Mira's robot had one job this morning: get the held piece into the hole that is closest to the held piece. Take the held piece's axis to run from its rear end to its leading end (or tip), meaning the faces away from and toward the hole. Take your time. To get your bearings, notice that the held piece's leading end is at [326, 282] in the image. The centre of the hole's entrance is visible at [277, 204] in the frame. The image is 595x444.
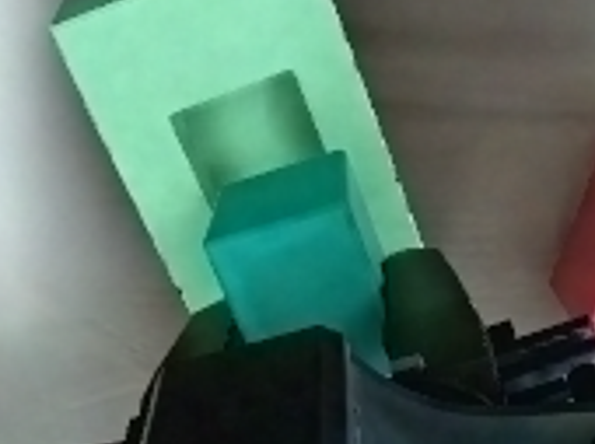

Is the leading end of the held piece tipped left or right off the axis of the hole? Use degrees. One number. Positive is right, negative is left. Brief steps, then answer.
Leading end at [326, 282]
10 mm back along its center line: [326, 304]
If it were straight, that would be at [332, 307]
The difference has a component of 6.0 px left
At about 4.65 px/mm, that's 6.0 / 4.65 = 1.3 mm
Its rear end leans asin(1.3 / 10) = 7° that way, so its leading end points right
Answer: +7
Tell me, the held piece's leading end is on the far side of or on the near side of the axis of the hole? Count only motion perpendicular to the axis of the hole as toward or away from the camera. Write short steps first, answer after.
Leading end at [326, 282], hole at [277, 204]
Gap along the axis ≈ 16.6 mm
Pushed straight in, it lands at [317, 244]
Its miss has a component of 48.2 px to the far side
Scale that way ≈ 3.58 px/mm
Offset = 48.2 / 3.58 = 13.5 mm
Answer: far side
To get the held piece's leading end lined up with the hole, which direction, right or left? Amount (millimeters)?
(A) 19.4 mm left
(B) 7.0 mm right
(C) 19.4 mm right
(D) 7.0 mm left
D
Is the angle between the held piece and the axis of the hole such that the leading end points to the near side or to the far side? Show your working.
Leading end at [326, 282]
10 mm back along its center line: [326, 304]
If it were straight, that would be at [332, 307]
The difference has a component of 3.8 px to the near side
At about 3.68 px/mm, that's 3.8 / 3.68 = 1.0 mm
Its rear end leans asin(1.0 / 10) = 6° that way, so its leading end points to the far side
Answer: far side
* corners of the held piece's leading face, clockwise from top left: [217, 184], [345, 145], [426, 367], [309, 399]
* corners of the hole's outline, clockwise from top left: [166, 115], [292, 67], [377, 280], [264, 321]
